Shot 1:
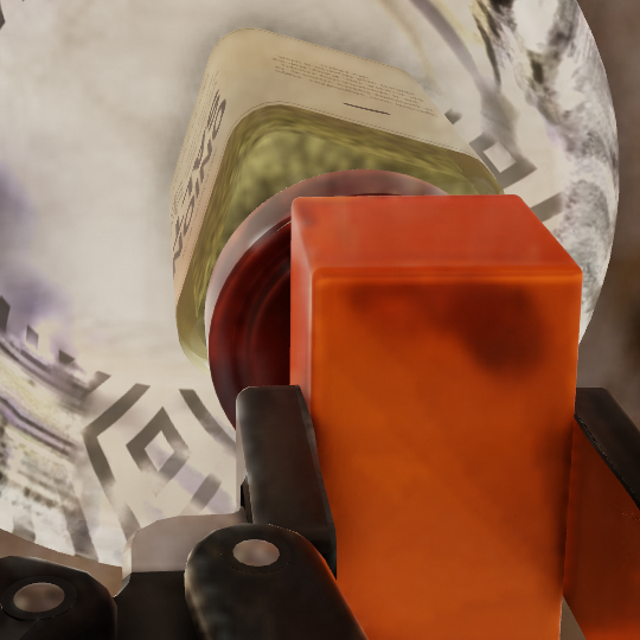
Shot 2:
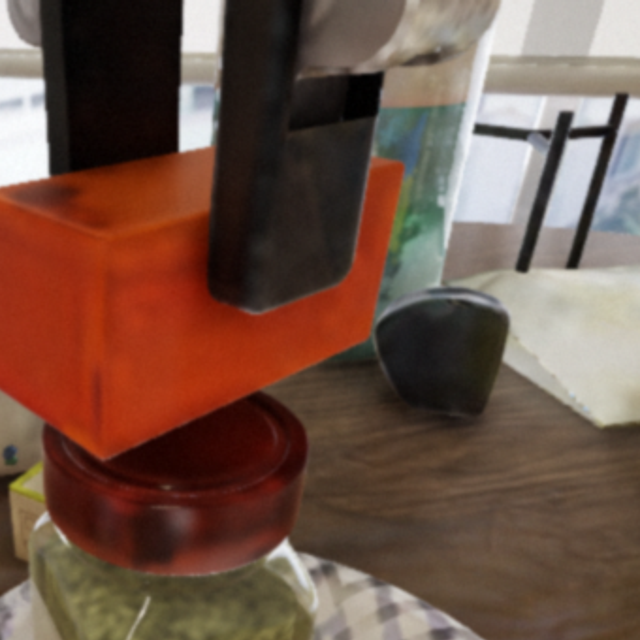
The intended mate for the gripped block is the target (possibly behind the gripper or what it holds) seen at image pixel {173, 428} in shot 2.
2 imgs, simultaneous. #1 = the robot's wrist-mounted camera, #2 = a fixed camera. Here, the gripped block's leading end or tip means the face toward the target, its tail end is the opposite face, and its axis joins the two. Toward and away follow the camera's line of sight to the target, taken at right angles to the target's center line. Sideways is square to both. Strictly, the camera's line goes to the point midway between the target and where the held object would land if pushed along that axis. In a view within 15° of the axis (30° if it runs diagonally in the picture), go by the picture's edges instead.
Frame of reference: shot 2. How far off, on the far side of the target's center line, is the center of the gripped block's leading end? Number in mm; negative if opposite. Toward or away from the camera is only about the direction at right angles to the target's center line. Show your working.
Shot 2: leading end at [188, 361], target at [173, 428]
Shot 1: leading end at [399, 414], target at [369, 348]
Let g be the gap along the axis, d the offset away from shot 2's camera, and s the offset to the right in shot 2
s ≈ 1.8 mm
In shot 2 it looks 11.0 mm out along the axis: 0.86 g + 0.51 d = 11.0
In shot 1 it looks 9.1 mm out along the axis: 0.4 g + 0.84 d + 0.38 s = 9.1
Solving: g = 9.5 mm, d = 5.5 mm
Answer: +5.5
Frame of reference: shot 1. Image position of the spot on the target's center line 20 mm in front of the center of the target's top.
[392, 411]
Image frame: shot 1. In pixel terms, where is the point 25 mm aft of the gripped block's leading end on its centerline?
[432, 507]
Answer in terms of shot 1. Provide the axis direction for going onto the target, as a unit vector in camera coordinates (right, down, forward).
[0.00, -0.27, 0.96]
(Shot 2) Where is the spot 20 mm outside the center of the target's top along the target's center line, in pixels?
[179, 313]
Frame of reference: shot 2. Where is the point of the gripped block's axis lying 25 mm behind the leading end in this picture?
[199, 205]
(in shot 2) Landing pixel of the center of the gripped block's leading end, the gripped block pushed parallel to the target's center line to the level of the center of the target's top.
[185, 412]
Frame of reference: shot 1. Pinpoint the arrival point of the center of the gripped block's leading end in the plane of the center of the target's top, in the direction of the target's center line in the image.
[388, 384]
